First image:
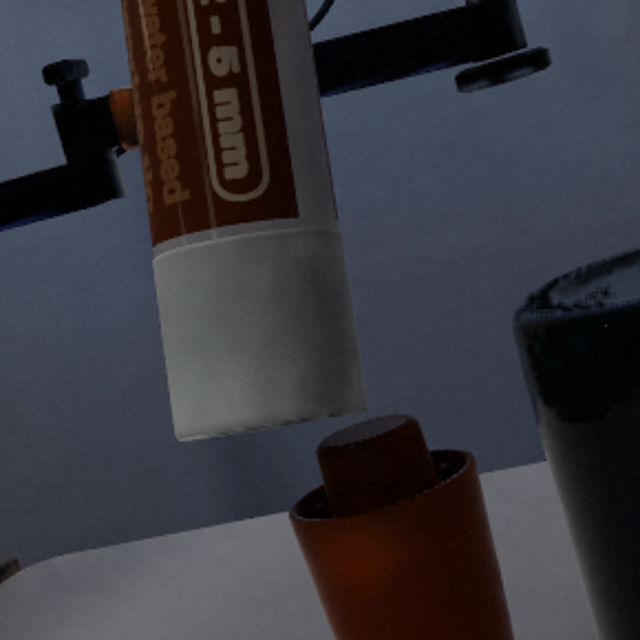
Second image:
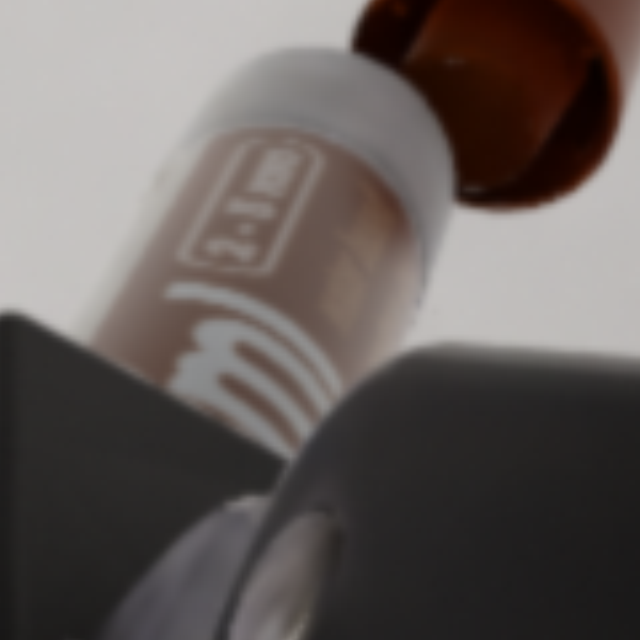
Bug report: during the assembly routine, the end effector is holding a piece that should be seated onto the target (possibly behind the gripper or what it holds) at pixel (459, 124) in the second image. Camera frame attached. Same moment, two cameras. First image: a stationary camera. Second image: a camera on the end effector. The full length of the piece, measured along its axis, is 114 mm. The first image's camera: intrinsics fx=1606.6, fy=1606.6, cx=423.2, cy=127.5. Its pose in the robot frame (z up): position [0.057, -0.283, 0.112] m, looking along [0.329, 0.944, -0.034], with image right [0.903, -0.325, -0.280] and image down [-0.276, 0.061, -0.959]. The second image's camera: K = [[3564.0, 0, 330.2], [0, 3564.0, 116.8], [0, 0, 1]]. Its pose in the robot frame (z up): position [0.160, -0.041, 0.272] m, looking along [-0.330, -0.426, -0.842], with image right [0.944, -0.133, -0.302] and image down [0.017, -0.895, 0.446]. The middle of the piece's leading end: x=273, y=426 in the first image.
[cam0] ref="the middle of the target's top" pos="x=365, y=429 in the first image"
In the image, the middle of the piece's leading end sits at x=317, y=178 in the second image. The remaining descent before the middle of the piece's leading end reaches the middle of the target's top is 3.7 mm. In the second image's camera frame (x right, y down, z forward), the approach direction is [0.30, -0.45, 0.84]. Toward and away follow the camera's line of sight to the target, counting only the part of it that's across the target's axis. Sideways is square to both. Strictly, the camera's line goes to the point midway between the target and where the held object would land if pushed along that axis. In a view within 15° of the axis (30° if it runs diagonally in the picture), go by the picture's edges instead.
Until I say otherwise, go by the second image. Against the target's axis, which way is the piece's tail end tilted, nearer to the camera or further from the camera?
nearer
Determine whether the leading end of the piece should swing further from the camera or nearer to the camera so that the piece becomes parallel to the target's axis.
nearer
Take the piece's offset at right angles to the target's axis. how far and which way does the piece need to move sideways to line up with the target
6 mm right
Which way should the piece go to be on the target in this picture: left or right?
right
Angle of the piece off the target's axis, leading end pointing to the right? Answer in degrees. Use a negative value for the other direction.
-3
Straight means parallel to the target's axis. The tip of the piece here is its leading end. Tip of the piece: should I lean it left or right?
Right.
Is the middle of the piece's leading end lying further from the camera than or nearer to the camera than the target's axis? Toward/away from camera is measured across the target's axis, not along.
further
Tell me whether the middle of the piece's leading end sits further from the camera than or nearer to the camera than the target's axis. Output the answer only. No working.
further
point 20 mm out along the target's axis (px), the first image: x=304, y=224
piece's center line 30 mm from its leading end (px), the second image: x=238, y=343
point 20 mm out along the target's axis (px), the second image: x=365, y=278
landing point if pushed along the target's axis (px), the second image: x=334, y=152
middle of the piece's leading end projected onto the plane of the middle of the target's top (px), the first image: x=284, y=464
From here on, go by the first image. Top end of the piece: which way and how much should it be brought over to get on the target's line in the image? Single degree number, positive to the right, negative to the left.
-8°
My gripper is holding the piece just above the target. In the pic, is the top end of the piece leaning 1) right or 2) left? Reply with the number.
1
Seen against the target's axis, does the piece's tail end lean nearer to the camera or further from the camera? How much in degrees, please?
further, 12 degrees
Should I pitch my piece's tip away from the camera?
Yes.
